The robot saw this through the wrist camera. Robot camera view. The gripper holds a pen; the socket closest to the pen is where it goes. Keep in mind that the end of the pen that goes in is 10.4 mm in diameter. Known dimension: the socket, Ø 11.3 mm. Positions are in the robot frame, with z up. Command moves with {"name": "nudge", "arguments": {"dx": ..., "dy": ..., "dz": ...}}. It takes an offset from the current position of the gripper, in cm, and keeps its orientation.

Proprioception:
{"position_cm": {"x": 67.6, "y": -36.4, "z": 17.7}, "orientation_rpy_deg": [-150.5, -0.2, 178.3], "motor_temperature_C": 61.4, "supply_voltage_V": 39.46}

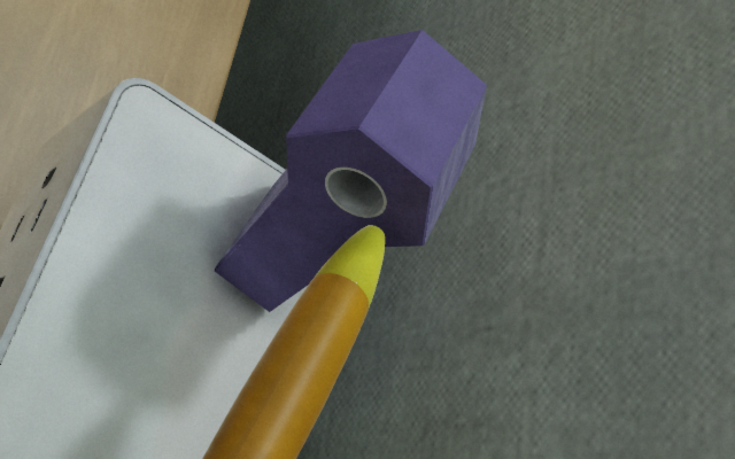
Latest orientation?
[-150.5, -0.2, 178.3]
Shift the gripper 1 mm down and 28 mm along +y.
{"name": "nudge", "arguments": {"dx": 0.0, "dy": 2.8, "dz": -0.1}}
